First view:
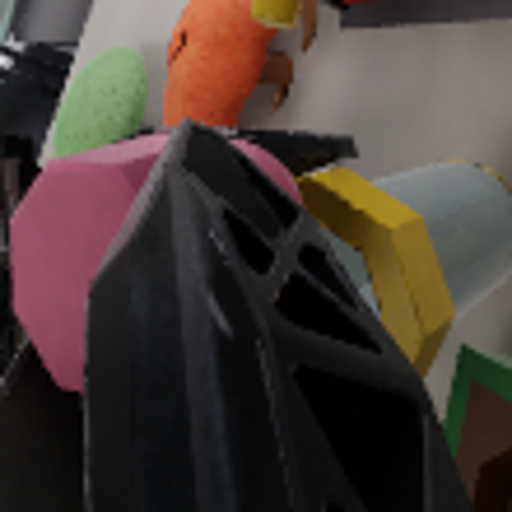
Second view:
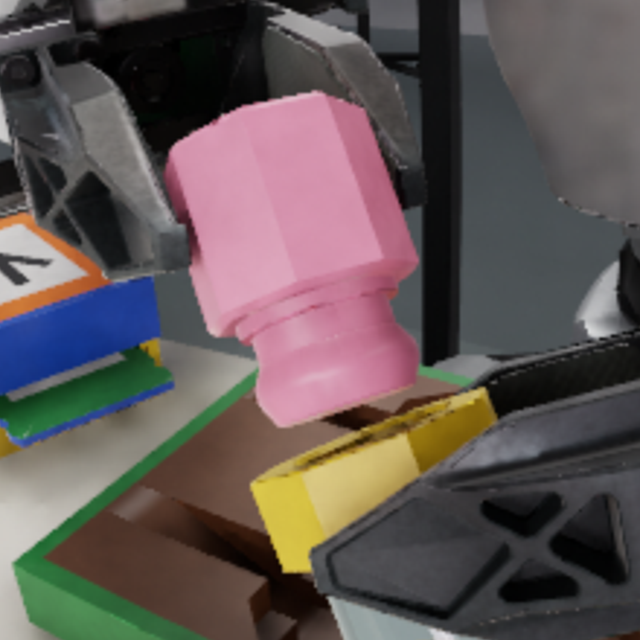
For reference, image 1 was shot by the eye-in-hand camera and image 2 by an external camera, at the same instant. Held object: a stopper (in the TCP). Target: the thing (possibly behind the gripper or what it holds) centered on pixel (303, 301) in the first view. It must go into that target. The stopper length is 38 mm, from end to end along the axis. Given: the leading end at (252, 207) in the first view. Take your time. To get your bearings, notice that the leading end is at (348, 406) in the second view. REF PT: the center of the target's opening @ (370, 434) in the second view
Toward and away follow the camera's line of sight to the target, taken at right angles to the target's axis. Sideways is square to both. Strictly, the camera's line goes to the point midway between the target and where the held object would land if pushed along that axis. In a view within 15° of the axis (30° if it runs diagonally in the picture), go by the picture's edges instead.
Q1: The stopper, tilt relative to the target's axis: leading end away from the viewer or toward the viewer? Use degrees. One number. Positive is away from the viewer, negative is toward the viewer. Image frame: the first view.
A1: -3

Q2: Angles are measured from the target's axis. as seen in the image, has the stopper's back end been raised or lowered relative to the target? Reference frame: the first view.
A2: it's been lowered.
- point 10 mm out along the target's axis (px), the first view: (271, 317)
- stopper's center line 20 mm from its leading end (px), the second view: (300, 261)
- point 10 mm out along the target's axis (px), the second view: (345, 369)
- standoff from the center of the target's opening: 5.5 mm
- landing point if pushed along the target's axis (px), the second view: (363, 446)
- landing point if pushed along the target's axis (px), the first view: (269, 202)

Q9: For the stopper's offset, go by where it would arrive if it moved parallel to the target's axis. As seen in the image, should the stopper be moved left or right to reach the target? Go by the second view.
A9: Right

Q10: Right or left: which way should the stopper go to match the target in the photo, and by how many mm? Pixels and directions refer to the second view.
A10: Right, 1.5 mm

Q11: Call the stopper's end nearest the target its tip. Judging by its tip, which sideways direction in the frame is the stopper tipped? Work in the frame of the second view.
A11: Left

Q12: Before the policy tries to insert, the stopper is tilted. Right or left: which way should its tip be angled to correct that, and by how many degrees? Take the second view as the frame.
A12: Right, 4 degrees
